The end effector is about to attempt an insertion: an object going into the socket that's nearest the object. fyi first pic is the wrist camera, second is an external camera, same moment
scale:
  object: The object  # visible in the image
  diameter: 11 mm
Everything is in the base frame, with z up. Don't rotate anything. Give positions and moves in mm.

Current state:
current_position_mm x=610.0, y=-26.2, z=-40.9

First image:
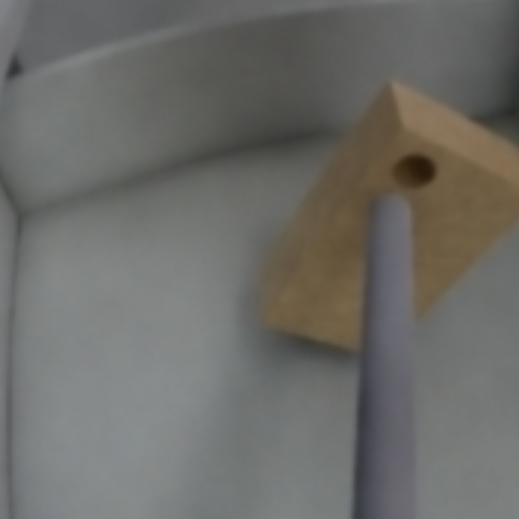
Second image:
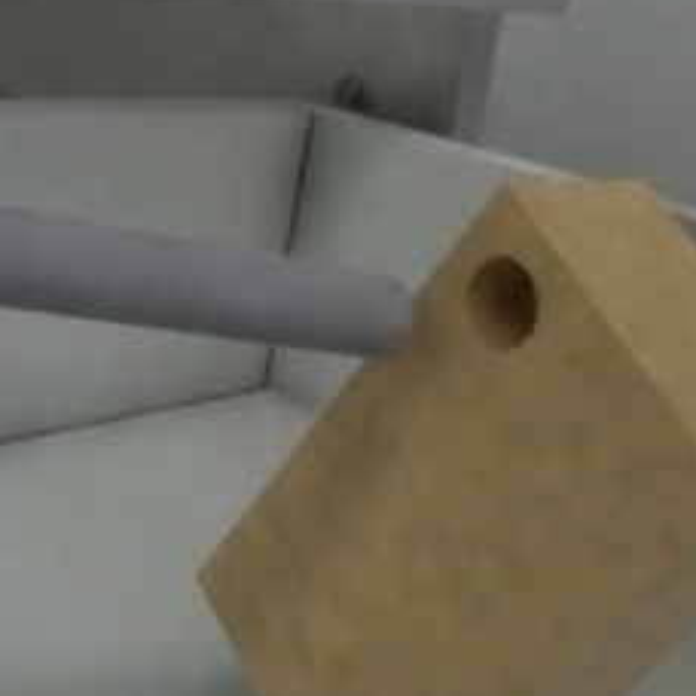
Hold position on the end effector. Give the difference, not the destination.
x=0.0, y=0.0, z=0.0
